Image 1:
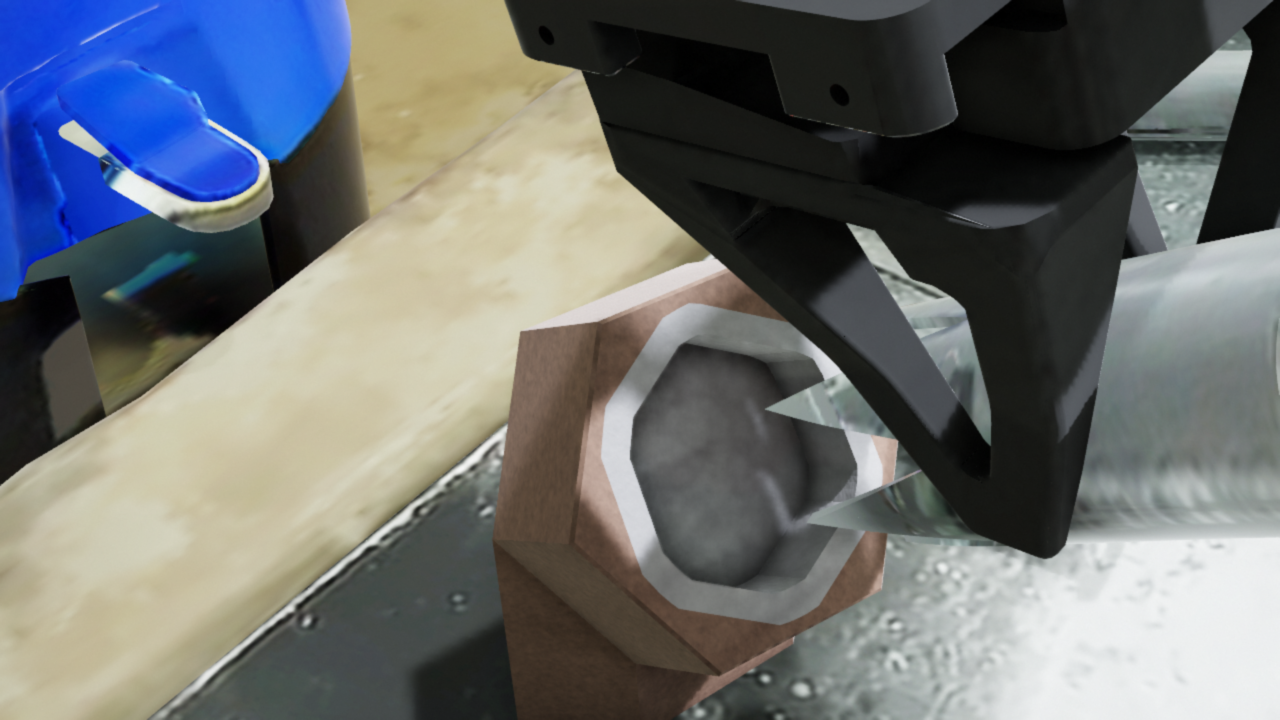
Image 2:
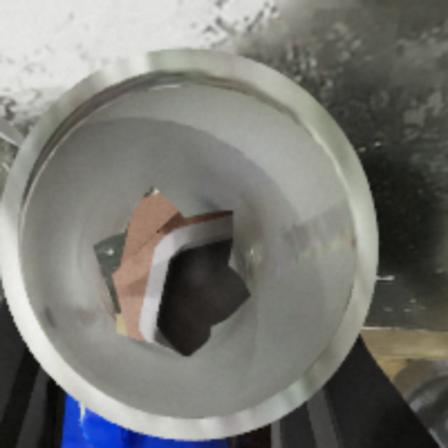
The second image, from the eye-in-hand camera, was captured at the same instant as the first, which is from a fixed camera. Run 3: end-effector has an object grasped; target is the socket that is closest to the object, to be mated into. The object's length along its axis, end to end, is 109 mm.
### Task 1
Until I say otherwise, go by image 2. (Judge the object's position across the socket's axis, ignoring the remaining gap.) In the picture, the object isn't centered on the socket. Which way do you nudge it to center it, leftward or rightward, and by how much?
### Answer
Rightward, 17.4 mm

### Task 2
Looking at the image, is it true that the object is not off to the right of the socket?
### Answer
Yes

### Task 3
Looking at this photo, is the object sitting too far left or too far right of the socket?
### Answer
It's sitting too far left.

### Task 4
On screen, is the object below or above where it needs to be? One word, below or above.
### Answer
above

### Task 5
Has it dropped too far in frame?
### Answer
No

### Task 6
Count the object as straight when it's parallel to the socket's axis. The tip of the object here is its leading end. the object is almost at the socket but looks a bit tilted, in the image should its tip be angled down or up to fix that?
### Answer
its tip should be angled down.

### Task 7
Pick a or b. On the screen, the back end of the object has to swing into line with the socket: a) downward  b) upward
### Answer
b

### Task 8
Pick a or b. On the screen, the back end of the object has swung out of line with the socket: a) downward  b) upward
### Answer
a
